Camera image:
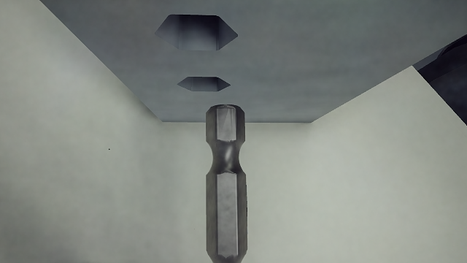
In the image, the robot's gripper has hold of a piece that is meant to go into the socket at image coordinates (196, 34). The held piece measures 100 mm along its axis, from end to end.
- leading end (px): [225, 107]
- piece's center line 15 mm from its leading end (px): [226, 190]
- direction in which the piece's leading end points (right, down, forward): [-0.02, -0.99, 0.15]
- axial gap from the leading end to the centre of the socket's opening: 9 mm
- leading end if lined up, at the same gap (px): [195, 93]
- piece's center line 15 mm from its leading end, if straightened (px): [225, 190]
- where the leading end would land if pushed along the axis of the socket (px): [225, 58]
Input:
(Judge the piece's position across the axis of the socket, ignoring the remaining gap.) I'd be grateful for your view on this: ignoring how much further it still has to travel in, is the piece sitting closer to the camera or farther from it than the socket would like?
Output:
farther
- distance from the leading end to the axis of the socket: 11 mm
